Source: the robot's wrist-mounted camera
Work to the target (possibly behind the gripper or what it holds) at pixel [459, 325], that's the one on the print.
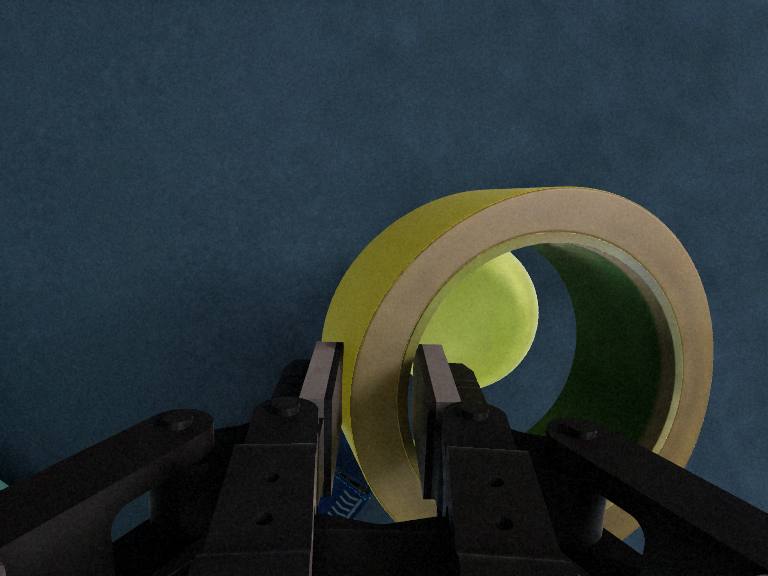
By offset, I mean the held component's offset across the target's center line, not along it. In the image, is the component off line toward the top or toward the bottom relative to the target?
Toward the bottom
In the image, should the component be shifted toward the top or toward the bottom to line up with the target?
Toward the top
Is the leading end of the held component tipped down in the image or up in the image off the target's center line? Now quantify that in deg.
Up, 2°
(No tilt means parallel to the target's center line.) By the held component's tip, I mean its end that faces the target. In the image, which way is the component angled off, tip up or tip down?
Tip up
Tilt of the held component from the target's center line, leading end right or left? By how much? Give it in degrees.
Left, 20°
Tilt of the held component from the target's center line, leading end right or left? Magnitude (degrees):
Left, 20°
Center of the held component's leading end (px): (475, 344)
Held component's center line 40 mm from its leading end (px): (532, 377)
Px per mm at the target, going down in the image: 2.7
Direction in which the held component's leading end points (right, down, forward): [-0.24, -0.14, 0.96]
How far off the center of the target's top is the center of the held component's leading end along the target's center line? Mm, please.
Unclear when looking along the axis: about 6 to 29 mm. A look from the side would help.
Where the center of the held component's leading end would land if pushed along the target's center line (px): (473, 334)
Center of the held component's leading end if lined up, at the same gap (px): (460, 333)
